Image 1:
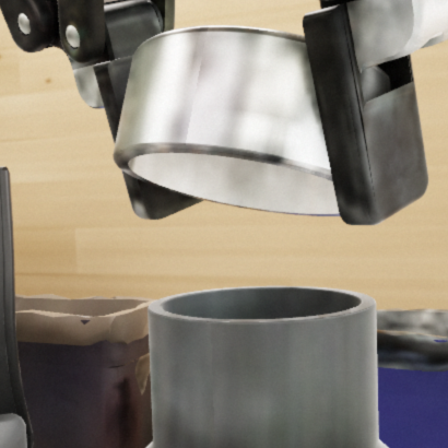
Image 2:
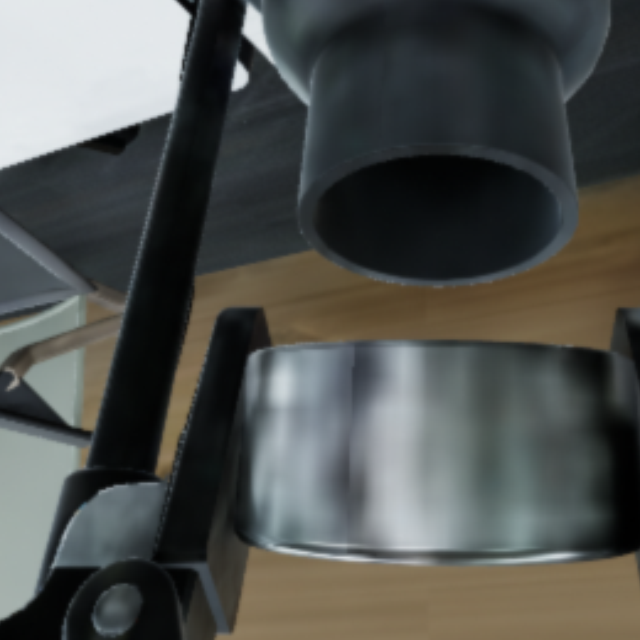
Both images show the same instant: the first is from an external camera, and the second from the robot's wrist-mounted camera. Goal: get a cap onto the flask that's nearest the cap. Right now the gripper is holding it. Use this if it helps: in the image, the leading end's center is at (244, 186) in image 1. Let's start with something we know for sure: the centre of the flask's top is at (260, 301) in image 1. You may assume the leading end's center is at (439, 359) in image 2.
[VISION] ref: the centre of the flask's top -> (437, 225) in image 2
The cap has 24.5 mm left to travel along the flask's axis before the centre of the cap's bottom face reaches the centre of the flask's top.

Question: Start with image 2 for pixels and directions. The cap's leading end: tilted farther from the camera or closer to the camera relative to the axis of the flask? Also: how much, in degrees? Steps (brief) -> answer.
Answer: If it were straight, the cap would be seen about 69° from end-on
It's seen about 85° from end-on
Its back end leans 85 - 69 = 16° farther from the camera, so its leading end points closer to the camera
Answer: 16° closer

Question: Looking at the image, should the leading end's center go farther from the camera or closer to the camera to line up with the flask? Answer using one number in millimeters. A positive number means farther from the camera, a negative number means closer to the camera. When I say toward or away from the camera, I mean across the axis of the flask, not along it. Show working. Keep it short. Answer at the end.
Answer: Image 2: leading end at (439, 359), flask at (437, 225)
Image 1: leading end at (244, 186), flask at (260, 301)
Let g be the gap along the axis, d the offset away from image 2's camera, and s the offset to the right in image 2
s ≈ -0.1 mm
In image 2 it looks 19.6 mm out along the axis: 0.87 g + 0.49 d = 19.6
In image 1 it looks -2.3 mm across the axis (right is positive): 0.69 d - 0.73 s = -2.3
Solving: g = 24.5 mm, d = -3.4 mm
Answer: 3.4

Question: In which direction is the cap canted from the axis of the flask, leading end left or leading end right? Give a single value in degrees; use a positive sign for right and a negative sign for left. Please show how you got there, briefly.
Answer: Leading end at (439, 359)
20 mm back along its center line: (439, 511)
If it were straight, that would be at (441, 508)
The difference has a component of 2.0 px left
At about 7.35 px/mm, that's 2.0 / 7.35 = 0.3 mm
Its back end leans asin(0.3 / 20) = 1° that way, so its leading end points right
Answer: 1

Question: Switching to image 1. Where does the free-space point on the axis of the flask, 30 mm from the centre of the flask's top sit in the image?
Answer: (255, 160)

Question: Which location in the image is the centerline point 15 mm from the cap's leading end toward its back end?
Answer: (257, 117)

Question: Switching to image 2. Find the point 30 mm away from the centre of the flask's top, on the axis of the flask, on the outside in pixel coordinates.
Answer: (440, 405)

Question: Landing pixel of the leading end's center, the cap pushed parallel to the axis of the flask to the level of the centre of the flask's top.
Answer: (436, 214)

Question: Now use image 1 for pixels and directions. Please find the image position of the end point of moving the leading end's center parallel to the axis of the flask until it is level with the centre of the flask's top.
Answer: (249, 303)

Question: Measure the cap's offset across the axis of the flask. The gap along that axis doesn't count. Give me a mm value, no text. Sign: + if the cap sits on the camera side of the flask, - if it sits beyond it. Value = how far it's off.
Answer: 2.6
